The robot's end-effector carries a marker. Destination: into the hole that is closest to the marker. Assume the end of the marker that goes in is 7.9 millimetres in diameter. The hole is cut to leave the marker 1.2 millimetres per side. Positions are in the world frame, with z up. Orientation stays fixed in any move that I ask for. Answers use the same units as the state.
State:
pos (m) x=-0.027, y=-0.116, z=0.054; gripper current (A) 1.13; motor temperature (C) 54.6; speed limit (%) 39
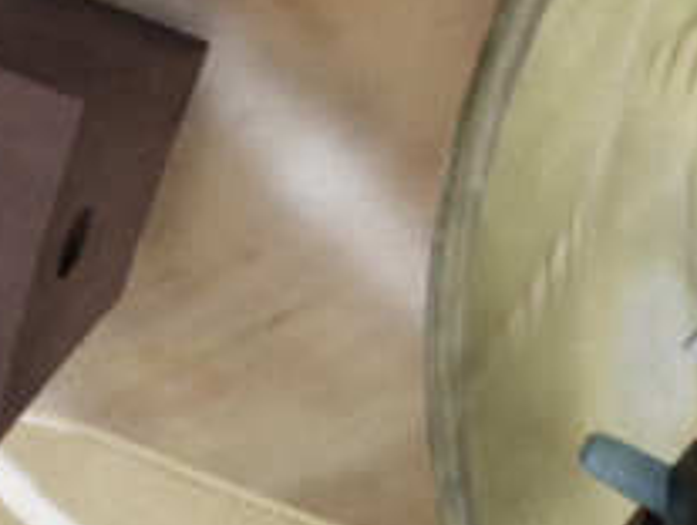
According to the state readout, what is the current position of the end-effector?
x=-0.027, y=-0.116, z=0.054
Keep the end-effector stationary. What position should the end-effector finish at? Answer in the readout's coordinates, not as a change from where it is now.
x=-0.027, y=-0.116, z=0.054
